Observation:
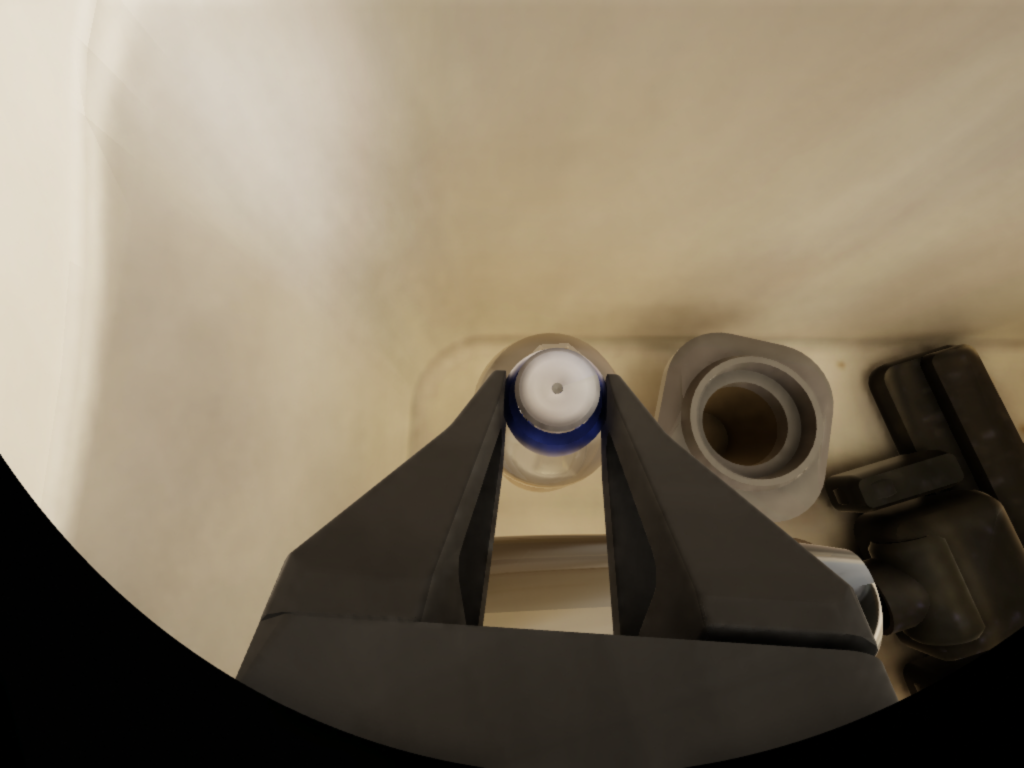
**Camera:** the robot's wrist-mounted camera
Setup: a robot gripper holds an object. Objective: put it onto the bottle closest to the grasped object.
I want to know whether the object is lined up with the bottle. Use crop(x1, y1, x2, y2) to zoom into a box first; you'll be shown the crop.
crop(430, 290, 650, 510)
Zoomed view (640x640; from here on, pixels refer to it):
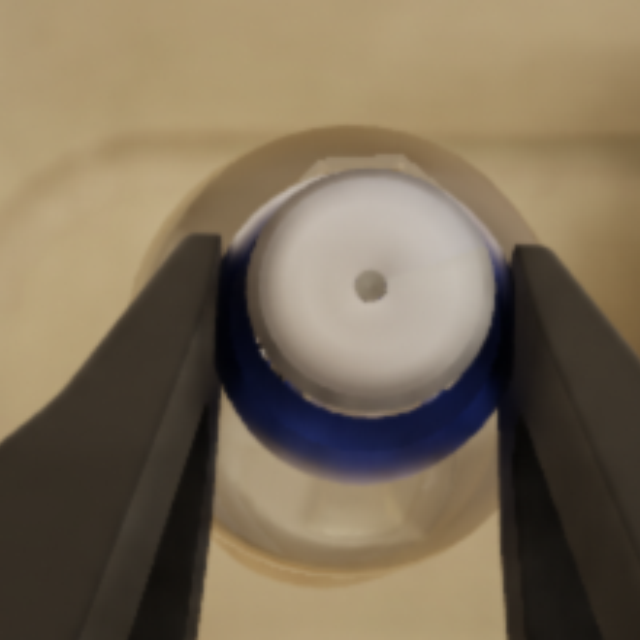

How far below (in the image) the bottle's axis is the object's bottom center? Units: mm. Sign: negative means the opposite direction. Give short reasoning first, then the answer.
Bottom at [359, 342], bottle at [368, 254]
Gap along the axis ≈ 4.2 mm
Pushed straight on, it lands at [357, 349]
Its miss has a component of 95.8 px toward the bottom of the picture
Scale that way ≈ 10.2 px/mm
Offset = 95.8 / 10.2 = 9.4 mm
Answer: 9.4

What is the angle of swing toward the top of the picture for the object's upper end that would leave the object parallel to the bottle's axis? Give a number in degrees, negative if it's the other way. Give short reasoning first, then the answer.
Bottom at [359, 342]
30 mm back along its center line: [370, 286]
If it were straight, that would be at [381, 273]
The difference has a component of 12.0 px toward the bottom of the picture
At about 13.31 px/mm, that's 12.0 / 13.31 = 0.9 mm
Its upper end leans asin(0.9 / 30) = 2° that way, so its bottom points toward the top of the picture
Answer: 2

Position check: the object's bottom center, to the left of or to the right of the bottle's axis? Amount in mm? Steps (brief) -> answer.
Bottom at [359, 342], bottle at [368, 254]
Gap along the axis ≈ 4.2 mm
Pushed straight on, it lands at [357, 349]
Its miss has a component of 12.3 px to the left
Scale that way ≈ 10.41 px/mm
Offset = 12.3 / 10.41 = 1.2 mm
Answer: left, 1.2 mm

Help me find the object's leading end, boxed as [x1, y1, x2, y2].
[219, 204, 502, 484]

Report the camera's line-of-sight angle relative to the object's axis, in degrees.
8°

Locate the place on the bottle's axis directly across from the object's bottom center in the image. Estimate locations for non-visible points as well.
[370, 244]

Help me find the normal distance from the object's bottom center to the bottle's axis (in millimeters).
9.5 mm
